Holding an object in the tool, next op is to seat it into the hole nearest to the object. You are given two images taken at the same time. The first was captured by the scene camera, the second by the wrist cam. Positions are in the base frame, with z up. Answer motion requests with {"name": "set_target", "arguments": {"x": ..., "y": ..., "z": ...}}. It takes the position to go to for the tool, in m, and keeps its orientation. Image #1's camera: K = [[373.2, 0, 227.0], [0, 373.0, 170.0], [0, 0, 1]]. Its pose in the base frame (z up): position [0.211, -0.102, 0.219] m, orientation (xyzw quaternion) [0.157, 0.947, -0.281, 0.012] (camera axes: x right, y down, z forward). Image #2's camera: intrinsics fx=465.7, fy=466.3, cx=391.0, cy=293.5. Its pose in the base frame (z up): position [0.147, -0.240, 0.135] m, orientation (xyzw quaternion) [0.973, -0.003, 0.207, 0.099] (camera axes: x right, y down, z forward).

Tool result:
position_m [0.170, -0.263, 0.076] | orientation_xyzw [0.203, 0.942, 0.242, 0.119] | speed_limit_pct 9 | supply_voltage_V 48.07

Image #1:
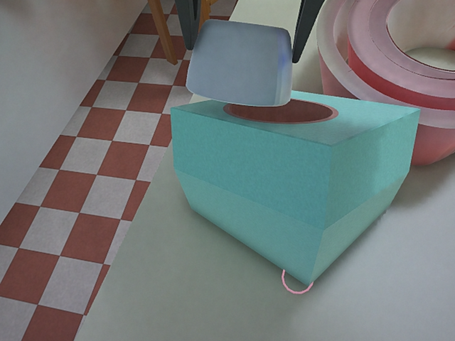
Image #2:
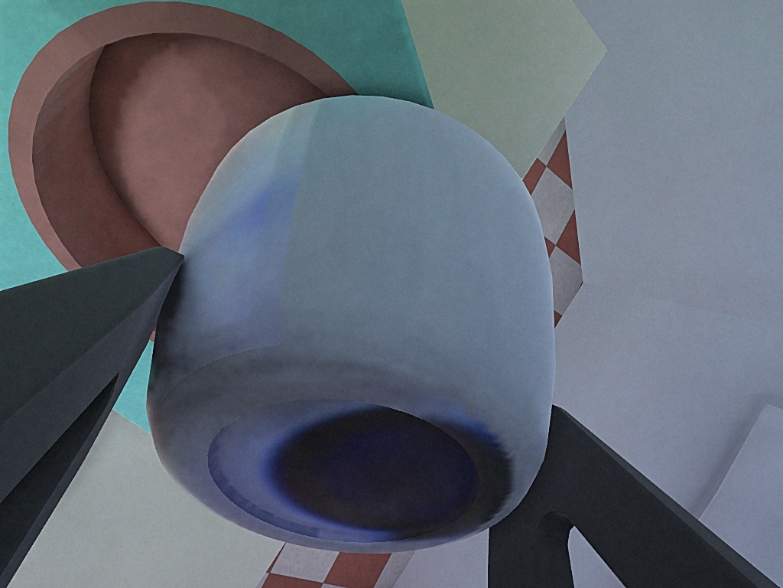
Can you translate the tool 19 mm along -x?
{"name": "set_target", "arguments": {"x": 0.151, "y": -0.263, "z": 0.076}}
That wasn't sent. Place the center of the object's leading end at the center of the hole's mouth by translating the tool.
{"name": "set_target", "arguments": {"x": 0.146, "y": -0.256, "z": 0.061}}
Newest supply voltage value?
48.07 V
